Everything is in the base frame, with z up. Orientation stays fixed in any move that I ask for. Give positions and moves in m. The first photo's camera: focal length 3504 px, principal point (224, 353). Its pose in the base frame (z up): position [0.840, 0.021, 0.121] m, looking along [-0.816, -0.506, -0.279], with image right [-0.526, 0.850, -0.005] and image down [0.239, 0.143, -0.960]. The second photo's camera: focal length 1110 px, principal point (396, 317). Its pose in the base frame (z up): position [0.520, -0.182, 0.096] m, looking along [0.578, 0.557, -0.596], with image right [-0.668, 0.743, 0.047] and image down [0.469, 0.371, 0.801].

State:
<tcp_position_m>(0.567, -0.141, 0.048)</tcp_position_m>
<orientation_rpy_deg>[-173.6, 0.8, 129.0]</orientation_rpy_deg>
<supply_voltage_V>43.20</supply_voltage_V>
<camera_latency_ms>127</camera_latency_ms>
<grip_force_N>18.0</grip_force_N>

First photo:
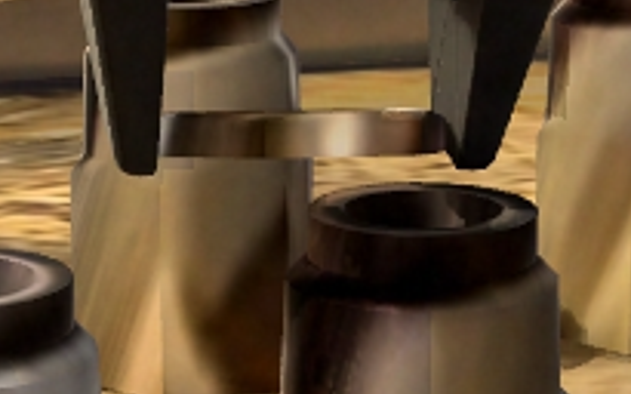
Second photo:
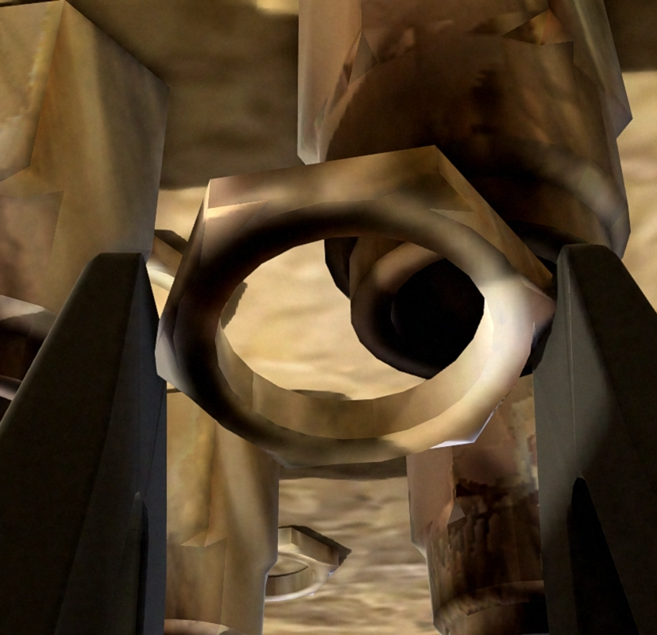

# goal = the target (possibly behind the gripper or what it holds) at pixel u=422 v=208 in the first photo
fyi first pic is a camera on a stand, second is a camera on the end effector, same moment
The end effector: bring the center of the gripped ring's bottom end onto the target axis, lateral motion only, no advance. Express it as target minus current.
(-0.002, 0.012, 0.000)
